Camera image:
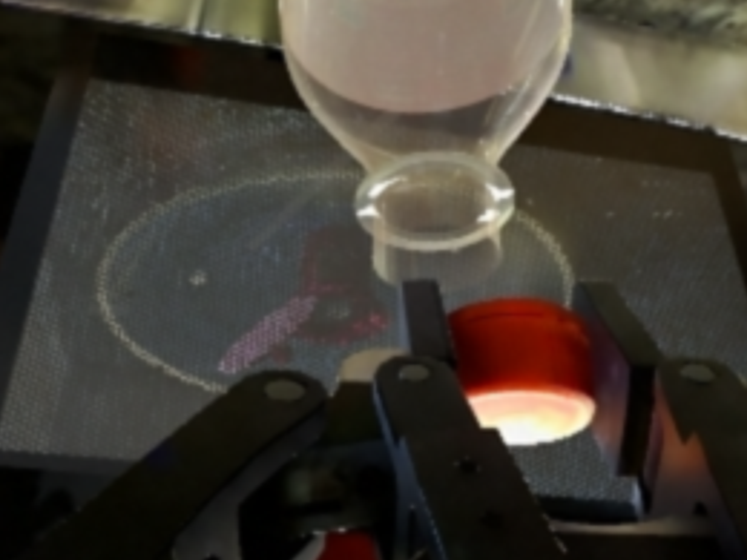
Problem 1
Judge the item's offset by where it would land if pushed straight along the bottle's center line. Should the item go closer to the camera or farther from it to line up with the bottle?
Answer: Closer
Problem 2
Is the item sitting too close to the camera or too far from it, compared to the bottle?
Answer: Too far
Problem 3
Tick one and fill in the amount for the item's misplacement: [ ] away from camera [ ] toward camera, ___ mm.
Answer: Away from camera, 5.0 mm
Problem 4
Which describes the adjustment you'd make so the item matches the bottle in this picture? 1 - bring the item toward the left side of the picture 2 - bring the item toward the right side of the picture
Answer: 1
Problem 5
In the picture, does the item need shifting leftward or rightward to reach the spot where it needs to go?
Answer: It needs shifting leftward.
